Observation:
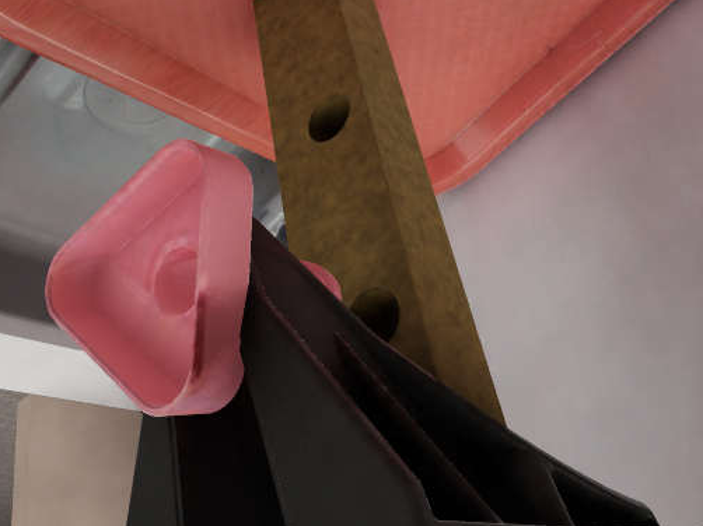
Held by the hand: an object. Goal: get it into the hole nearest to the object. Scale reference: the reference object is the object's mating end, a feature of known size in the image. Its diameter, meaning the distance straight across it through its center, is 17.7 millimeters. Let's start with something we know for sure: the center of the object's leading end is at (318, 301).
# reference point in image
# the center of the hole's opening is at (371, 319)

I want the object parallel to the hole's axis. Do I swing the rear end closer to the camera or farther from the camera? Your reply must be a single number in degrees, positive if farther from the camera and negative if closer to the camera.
+9

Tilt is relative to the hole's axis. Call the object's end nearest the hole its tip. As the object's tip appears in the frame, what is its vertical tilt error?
Tip tilted up

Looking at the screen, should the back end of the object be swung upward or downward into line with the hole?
upward

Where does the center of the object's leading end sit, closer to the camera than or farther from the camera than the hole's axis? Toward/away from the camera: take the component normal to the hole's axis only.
closer

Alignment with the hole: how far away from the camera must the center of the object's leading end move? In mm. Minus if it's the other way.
+3.4

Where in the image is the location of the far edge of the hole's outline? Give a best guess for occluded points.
(349, 310)

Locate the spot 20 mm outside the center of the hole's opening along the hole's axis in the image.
(323, 299)

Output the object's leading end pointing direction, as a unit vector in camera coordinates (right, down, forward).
[0.55, 0.21, 0.81]

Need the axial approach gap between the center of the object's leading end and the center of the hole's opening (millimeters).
24.7 mm

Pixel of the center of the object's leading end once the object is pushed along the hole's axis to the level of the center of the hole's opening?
(379, 325)
